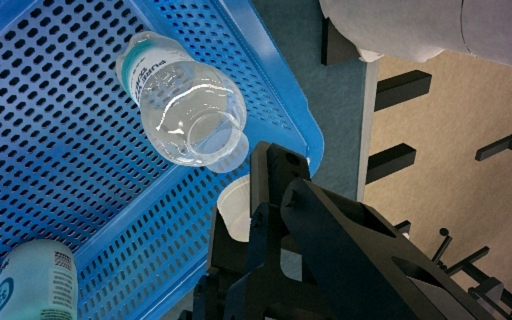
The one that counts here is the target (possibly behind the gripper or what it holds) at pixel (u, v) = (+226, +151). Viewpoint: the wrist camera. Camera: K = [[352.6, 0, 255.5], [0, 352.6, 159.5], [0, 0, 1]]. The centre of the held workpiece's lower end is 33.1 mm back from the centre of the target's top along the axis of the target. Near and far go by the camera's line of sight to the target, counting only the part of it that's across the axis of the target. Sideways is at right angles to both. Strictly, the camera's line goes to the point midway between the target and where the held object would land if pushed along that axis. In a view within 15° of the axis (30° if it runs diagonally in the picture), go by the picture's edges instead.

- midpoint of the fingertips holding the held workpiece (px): (255, 191)
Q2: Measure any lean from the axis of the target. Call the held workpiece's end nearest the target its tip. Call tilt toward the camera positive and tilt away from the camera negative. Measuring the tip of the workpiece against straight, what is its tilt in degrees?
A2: +13°
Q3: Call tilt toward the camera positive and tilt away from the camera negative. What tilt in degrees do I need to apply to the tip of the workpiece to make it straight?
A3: -13°
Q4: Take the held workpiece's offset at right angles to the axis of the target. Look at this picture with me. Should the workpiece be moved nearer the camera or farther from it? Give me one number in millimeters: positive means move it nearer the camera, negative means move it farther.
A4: +1 mm
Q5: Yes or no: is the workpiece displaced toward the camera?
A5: No
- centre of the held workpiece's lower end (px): (251, 194)
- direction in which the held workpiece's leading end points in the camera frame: [-0.35, -0.73, 0.58]
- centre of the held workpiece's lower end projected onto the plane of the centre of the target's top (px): (221, 158)
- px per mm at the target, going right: 2.0
